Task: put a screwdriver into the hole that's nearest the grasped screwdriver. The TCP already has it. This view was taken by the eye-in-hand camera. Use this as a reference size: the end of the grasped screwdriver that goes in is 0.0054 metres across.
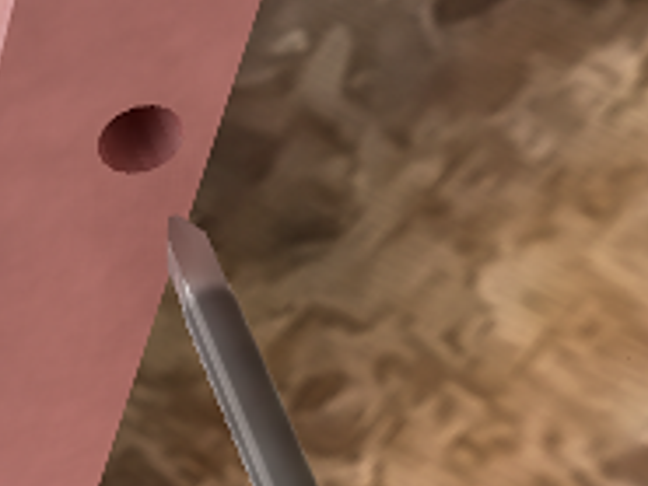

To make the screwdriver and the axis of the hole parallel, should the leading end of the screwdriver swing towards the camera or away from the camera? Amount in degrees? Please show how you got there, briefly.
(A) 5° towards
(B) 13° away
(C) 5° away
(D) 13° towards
If it were straight, the screwdriver would be seen about 47° from end-on
It's seen about 42° from end-on
Its tail end leans 47 - 42 = 5° towards the camera, so its leading end points away from the camera
Answer: A

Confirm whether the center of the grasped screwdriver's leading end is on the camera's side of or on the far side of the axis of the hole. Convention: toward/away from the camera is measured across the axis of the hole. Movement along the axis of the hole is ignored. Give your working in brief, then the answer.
Leading end at (172,218), hole at (141,139)
Gap along the axis ≈ 8.5 mm
Pushed straight in, it lands at (147,162)
Its miss has a component of 22.9 px away from the camera
Scale that way ≈ 7.17 px/mm
Offset = 22.9 / 7.17 = 3.2 mm
Answer: Far side
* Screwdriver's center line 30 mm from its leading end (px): (259,423)
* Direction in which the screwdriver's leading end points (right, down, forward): [-0.38, -0.71, 0.60]
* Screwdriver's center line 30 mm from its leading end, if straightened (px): (270,437)
